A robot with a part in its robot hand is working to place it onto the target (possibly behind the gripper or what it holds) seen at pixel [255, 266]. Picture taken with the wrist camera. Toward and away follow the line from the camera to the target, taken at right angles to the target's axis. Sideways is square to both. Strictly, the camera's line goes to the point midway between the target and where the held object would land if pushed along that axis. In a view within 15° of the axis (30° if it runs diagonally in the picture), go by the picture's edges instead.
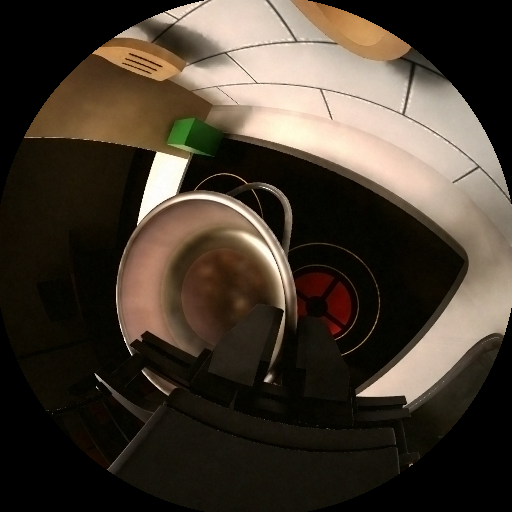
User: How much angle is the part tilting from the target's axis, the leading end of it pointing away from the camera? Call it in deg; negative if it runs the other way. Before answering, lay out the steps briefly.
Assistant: If it were straight, the part would be seen about 47° from end-on
It's seen about 29° from end-on
Its back end leans 47 - 29 = 18° toward the camera, so its leading end points away from the camera
Answer: 18
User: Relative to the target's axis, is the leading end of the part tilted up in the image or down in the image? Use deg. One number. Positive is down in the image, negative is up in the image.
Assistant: 8
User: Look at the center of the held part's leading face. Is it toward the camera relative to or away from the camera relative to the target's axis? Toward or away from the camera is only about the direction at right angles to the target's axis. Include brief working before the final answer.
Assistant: Leading end at (220, 298), target at (255, 266)
Gap along the axis ≈ 26.7 mm
Pushed straight on, it lands at (241, 290)
Its miss has a component of 21.6 px away from the camera
Scale that way ≈ 0.96 px/mm
Offset = 21.6 / 0.96 = 22.5 mm
Answer: away
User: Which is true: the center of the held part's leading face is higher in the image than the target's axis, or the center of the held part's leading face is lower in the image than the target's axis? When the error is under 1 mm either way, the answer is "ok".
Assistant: lower
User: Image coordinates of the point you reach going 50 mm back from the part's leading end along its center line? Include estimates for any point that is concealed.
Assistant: (175, 304)
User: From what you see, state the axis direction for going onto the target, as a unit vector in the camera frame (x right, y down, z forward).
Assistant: [0.53, -0.10, 0.84]
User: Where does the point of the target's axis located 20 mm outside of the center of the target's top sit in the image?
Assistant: (240, 270)
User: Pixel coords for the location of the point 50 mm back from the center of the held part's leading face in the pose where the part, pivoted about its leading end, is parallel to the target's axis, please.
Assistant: (163, 320)
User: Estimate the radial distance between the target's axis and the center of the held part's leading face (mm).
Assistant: 26.8 mm
